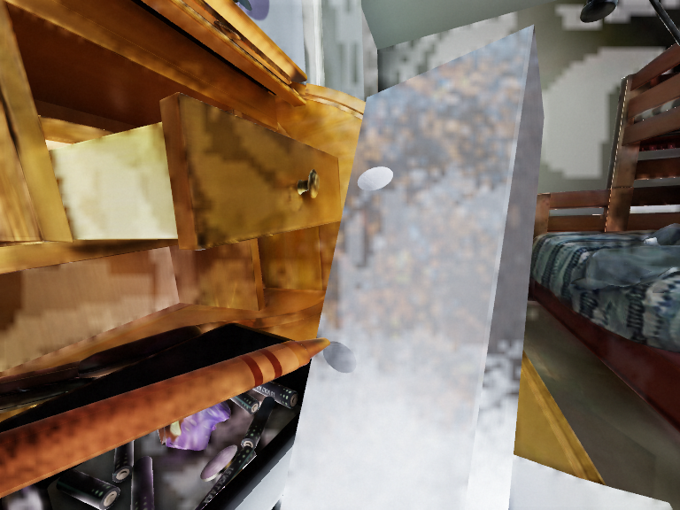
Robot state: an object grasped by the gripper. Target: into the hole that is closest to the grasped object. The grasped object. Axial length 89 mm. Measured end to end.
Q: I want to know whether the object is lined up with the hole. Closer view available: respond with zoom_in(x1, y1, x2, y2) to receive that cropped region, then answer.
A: zoom_in(180, 170, 430, 420)
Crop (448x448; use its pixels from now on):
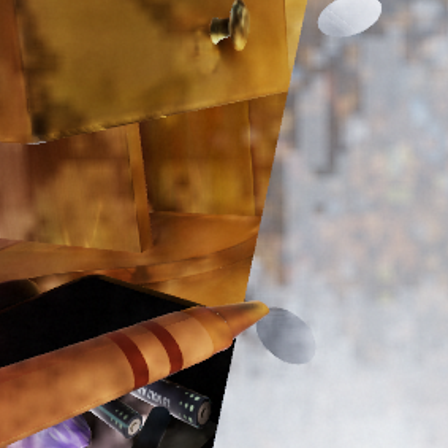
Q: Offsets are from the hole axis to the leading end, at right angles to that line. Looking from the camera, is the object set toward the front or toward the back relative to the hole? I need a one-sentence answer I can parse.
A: It is set toward the back.
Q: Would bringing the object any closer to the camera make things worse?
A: No
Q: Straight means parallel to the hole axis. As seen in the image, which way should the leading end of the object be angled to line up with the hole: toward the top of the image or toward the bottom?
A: bottom
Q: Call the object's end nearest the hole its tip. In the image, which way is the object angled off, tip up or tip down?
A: Tip up
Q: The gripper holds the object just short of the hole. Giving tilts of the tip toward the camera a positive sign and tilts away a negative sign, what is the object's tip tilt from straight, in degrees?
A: +5.8°
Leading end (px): (262, 307)
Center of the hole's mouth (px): (283, 334)
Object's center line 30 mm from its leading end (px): (83, 373)
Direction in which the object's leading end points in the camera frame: [0.70, -0.02, 0.72]
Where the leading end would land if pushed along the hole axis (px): (275, 306)
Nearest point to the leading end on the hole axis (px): (270, 336)
